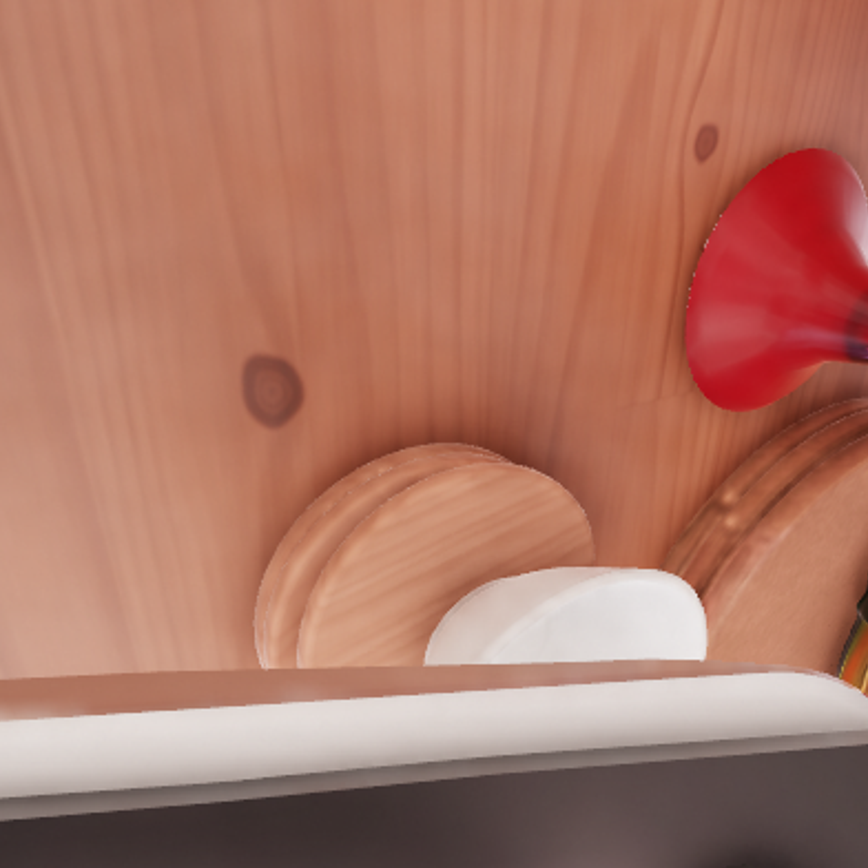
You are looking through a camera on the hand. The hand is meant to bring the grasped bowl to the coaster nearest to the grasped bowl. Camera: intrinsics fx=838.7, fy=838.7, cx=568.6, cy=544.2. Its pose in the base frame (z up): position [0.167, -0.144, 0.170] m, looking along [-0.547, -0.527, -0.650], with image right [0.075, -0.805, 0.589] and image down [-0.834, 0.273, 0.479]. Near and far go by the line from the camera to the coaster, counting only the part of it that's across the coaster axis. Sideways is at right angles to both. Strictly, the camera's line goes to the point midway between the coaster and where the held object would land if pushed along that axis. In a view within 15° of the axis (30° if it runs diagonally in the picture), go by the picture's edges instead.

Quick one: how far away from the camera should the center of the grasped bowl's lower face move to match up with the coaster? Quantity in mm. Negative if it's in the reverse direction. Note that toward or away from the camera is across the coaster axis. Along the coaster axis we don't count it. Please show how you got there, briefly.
Leading end at [489, 640], coaster at [466, 621]
Gap along the axis ≈ 4.3 mm
Pushed straight on, it lands at [481, 631]
Its miss has a component of 17.9 px away from the camera
Scale that way ≈ 2.46 px/mm
Offset = 17.9 / 2.46 = 7.3 mm
Final answer: -7.3
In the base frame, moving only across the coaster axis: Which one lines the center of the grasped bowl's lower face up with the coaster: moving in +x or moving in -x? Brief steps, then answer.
Move right ≈ -1.2 mm, along [0.54, -0.84, 0.00]
Move away from the camera ≈ -7.3 mm, along [-0.84, -0.54, 0.00]
x: -1.2 × 0.54 + -7.3 × -0.84 = 5.5 mm
Final answer: +x
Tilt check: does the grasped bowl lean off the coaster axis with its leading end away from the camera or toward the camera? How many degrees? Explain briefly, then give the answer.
If it were straight, the grasped bowl would be seen about 50° from end-on
It's seen about 51° from end-on
Its back end leans 51 - 50 = 1° away from the camera, so its leading end points toward the camera
Final answer: Toward, 1°
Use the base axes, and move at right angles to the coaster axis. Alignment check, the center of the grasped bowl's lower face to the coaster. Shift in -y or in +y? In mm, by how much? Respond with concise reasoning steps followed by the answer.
Move right ≈ -1.2 mm, along [0.54, -0.84, 0.00]
Move away from the camera ≈ -7.3 mm, along [-0.84, -0.54, 0.00]
y: -1.2 × -0.84 + -7.3 × -0.54 = 5.0 mm
Final answer: +y, 5.0 mm
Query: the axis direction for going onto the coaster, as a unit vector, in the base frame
[0.00, 0.00, -1.00]
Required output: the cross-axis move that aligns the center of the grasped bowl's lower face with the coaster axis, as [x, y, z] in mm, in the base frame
[5.5, 4.9, 0.0]
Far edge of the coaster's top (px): [532, 691]
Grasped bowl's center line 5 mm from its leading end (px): [500, 650]
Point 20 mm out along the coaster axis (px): [506, 664]
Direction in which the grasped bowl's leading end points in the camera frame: [-0.60, -0.49, 0.64]
